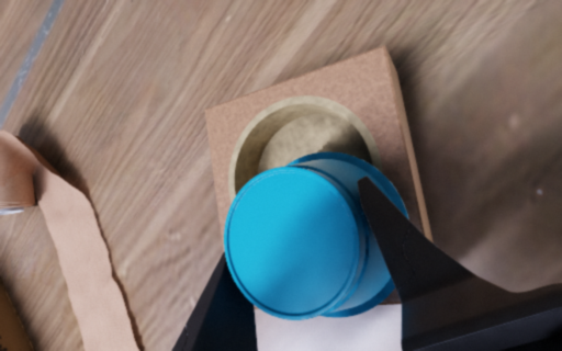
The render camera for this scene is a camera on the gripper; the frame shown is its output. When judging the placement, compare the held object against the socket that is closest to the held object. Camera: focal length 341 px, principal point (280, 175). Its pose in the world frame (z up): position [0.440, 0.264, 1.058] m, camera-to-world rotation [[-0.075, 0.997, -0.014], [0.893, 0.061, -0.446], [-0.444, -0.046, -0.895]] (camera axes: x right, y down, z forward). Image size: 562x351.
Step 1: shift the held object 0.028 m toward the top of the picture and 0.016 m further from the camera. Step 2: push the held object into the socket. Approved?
Yes. It's already straight, so go ahead.
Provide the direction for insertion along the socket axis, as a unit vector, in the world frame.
[0.00, 0.00, -1.00]
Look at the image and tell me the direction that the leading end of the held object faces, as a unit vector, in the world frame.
[0.02, 0.03, -1.00]
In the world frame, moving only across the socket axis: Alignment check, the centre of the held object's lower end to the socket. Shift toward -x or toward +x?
-x
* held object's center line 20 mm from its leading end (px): (309, 236)
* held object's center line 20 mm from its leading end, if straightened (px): (310, 237)
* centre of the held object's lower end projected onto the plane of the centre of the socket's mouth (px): (332, 230)
